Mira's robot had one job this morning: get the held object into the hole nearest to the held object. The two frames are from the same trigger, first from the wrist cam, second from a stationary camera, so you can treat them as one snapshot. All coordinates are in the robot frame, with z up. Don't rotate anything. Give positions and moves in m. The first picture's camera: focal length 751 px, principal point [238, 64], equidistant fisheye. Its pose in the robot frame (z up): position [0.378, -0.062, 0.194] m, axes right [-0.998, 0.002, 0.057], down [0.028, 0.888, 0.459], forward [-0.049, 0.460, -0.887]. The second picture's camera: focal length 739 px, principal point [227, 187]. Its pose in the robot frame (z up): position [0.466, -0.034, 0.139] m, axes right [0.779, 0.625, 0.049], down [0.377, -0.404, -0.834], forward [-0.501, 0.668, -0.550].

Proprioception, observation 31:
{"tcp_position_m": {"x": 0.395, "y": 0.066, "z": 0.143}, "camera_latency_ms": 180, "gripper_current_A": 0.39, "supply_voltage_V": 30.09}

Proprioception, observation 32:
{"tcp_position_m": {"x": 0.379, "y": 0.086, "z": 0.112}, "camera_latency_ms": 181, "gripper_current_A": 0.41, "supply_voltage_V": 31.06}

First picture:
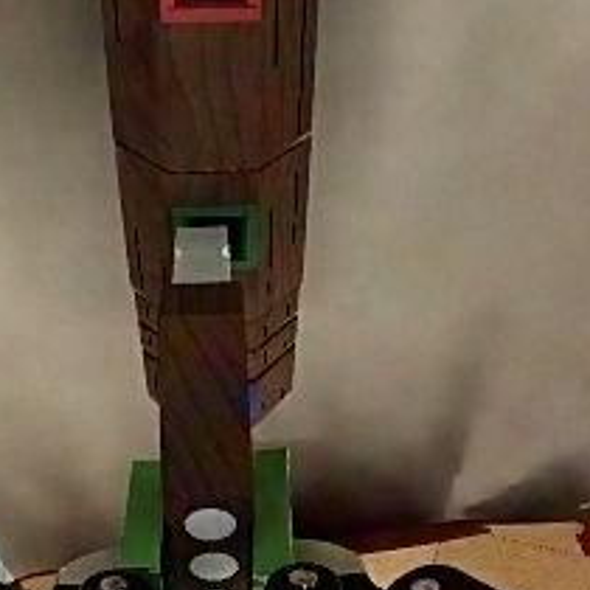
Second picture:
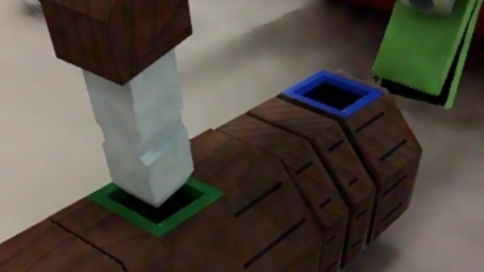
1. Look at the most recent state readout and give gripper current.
0.41 A

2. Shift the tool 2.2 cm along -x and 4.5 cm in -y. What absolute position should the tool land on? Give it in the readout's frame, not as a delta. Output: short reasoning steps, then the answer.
Now at {"x": 0.379, "y": 0.086, "z": 0.112}
Move by {"x": -0.022, "y": -0.045, "z": 0.000}
x: 0.379 - 0.022 = 0.357
y: 0.086 - 0.045 = 0.041
z: 0.112 + 0.000 = 0.112
=> {"x": 0.357, "y": 0.041, "z": 0.112}

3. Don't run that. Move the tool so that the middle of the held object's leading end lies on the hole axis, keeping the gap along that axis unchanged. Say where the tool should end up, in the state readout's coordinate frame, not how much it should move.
{"x": 0.376, "y": 0.090, "z": 0.112}

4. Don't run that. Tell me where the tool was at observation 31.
{"x": 0.395, "y": 0.066, "z": 0.143}
